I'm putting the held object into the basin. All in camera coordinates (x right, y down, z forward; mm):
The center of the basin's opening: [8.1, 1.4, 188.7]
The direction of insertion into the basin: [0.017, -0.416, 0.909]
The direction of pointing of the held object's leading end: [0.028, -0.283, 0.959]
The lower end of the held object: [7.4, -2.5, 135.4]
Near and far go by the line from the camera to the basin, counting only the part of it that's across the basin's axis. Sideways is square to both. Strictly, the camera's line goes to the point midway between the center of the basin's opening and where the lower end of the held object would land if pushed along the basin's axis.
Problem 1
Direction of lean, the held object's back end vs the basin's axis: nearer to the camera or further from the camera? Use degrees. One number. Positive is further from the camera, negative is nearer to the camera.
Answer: -8
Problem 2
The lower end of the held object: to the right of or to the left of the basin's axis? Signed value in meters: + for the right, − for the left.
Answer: 0.0021
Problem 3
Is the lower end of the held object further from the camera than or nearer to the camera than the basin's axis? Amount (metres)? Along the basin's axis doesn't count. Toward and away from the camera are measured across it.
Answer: 0.0257 m nearer
